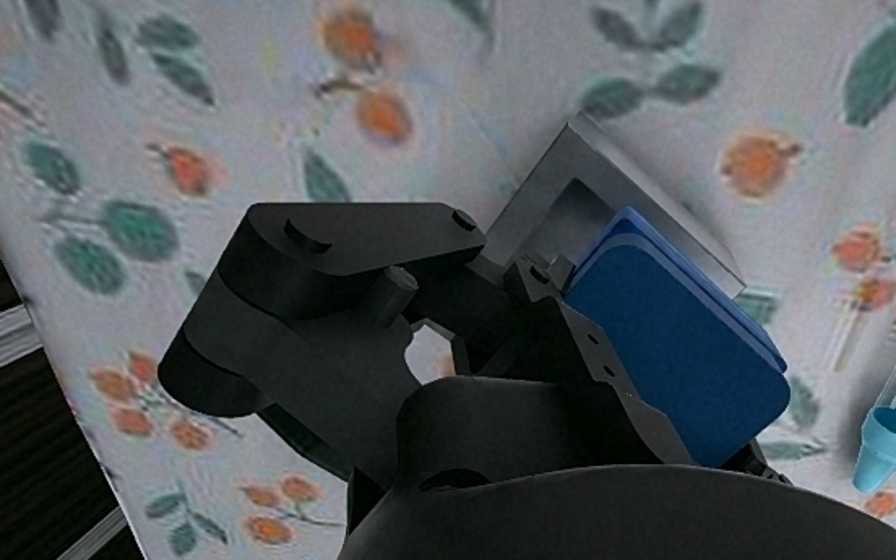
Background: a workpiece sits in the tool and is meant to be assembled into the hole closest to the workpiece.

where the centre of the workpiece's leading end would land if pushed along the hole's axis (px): (635, 295)

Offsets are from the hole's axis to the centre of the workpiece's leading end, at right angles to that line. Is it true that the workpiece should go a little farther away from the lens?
Yes
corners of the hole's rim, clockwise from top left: (574, 174), (702, 288), (598, 391), (476, 300)

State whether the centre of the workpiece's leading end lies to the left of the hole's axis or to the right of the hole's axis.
right

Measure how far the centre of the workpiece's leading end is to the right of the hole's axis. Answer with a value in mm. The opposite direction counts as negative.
19.3
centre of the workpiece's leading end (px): (634, 338)
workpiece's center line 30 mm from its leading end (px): (634, 373)

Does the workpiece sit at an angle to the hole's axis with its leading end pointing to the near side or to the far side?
far side

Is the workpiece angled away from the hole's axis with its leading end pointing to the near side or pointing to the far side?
far side
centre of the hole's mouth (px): (587, 294)
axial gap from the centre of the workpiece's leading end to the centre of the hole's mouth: 39.7 mm
